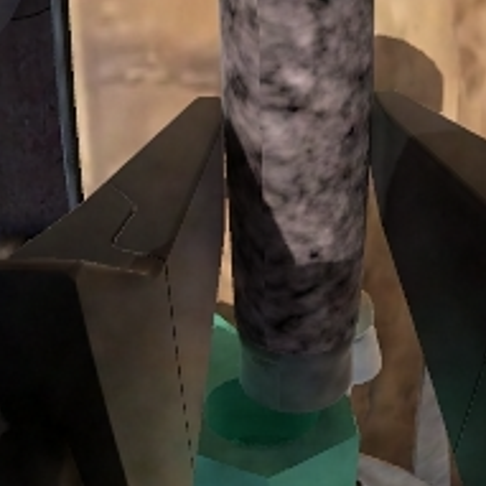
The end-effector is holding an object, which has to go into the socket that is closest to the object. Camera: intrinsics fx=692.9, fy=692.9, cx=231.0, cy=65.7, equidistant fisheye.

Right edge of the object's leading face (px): [353, 374]
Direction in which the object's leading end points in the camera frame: [0.04, 0.95, 0.30]
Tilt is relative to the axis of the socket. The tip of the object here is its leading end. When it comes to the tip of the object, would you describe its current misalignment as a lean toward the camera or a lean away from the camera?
Away
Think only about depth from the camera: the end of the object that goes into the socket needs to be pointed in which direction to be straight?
Toward the camera
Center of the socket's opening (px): [261, 408]
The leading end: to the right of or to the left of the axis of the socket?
Right
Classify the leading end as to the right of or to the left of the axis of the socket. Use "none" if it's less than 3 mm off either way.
Right
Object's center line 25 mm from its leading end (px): [296, 274]
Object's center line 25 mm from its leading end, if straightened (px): [296, 266]
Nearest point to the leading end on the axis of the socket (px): [260, 376]
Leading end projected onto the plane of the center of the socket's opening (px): [295, 408]
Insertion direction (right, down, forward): [0.03, 0.98, 0.20]
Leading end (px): [295, 376]
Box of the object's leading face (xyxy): [238, 340, 353, 417]
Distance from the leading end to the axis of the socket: 7 mm
